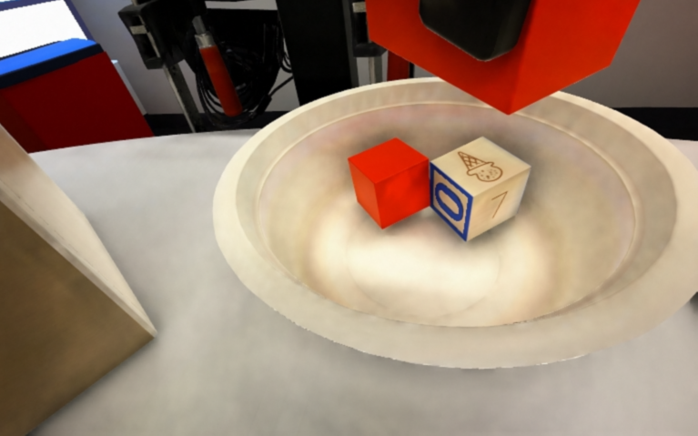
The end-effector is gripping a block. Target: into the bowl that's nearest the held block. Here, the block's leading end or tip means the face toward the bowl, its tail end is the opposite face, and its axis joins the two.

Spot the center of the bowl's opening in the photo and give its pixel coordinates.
(424, 149)

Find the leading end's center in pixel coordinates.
(466, 51)

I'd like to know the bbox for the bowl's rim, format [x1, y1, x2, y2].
[236, 81, 676, 325]

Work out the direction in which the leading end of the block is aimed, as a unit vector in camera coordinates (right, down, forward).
[0.17, 0.63, 0.76]

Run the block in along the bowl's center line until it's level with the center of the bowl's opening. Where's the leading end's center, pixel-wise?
(452, 159)

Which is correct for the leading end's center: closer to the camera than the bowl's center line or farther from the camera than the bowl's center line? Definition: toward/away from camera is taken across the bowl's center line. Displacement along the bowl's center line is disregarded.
closer

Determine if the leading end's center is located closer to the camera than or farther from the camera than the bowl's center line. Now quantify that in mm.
closer, 6 mm

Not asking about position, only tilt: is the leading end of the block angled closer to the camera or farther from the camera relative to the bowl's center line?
farther

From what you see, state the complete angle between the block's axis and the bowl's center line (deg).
9°
